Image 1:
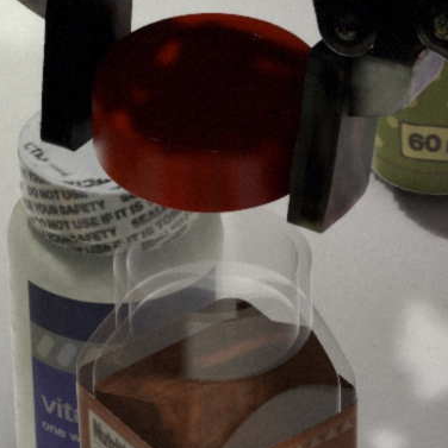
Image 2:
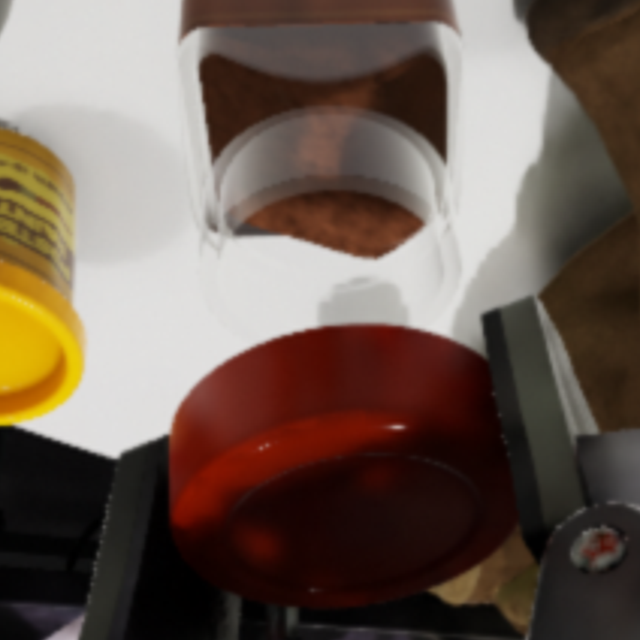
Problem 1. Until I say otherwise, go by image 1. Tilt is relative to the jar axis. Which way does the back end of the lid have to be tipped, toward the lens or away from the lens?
Away from the lens

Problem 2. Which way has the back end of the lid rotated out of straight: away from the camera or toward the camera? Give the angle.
Toward the camera, 3°
